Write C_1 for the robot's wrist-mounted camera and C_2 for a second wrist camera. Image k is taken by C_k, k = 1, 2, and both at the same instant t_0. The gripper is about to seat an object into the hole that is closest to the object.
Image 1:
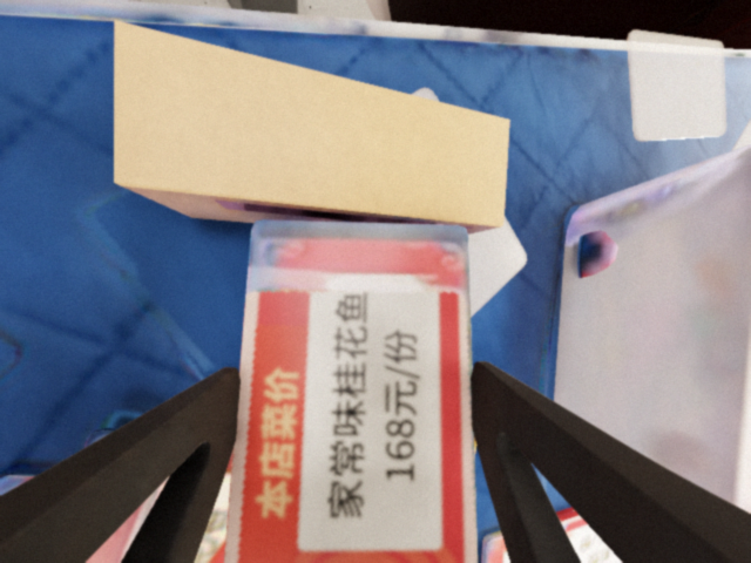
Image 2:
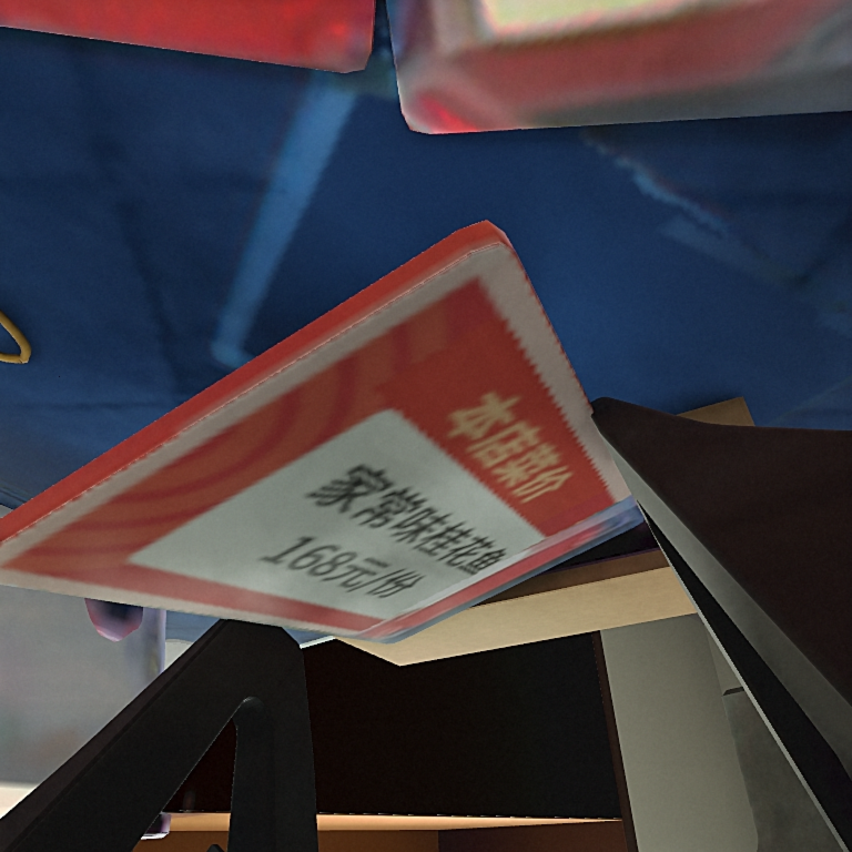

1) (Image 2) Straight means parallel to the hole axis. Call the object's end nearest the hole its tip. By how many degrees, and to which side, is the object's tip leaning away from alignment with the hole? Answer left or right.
1.6 degrees, left
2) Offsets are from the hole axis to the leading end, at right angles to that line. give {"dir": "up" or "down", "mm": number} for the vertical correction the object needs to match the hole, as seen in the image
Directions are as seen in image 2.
{"dir": "up", "mm": 5}
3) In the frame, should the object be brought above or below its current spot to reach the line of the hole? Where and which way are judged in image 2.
Above
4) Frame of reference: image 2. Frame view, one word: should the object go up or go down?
up
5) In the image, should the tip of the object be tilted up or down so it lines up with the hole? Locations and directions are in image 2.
down
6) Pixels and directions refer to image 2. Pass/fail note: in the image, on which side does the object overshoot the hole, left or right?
Right
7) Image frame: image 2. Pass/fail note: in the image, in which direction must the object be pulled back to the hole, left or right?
Left
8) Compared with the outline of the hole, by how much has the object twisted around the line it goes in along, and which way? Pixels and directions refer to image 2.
Anticlockwise, 13.8°.
